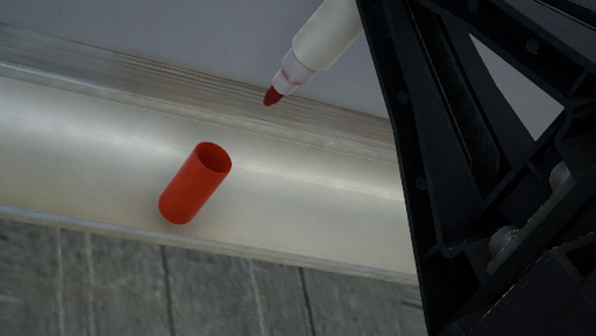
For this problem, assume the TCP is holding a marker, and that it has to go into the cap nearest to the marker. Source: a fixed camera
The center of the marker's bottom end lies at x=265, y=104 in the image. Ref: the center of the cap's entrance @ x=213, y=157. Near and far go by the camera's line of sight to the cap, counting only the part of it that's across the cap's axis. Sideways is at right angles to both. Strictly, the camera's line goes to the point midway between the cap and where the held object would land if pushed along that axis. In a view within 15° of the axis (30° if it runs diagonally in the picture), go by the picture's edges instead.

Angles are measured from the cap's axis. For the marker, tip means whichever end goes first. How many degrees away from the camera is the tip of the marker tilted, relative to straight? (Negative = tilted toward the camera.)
2°

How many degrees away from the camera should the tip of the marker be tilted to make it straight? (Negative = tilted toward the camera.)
-2°

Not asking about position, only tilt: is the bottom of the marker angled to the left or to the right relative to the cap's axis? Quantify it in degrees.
3° left

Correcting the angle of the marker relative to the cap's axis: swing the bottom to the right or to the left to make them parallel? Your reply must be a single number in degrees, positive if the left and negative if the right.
-3

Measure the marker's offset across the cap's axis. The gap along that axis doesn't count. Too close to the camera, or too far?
Too far.
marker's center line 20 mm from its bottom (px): x=310, y=53
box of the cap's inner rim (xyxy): [197, 143, 229, 172]
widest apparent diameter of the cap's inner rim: 36 px
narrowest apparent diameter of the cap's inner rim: 23 px
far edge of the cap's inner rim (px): x=220, y=148
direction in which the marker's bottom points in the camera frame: [-0.53, 0.55, 0.64]
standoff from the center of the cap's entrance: 21 mm
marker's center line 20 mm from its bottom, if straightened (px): x=308, y=50
